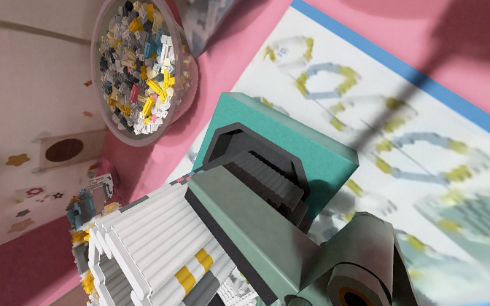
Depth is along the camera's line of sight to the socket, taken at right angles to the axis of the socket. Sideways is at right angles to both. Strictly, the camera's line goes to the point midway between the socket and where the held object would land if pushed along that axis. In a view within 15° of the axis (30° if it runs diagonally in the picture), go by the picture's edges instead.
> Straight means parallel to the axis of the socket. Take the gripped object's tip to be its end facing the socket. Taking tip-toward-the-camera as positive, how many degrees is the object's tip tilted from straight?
3 degrees

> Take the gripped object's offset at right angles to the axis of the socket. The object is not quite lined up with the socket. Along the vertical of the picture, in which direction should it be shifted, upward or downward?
Upward

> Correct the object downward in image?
No
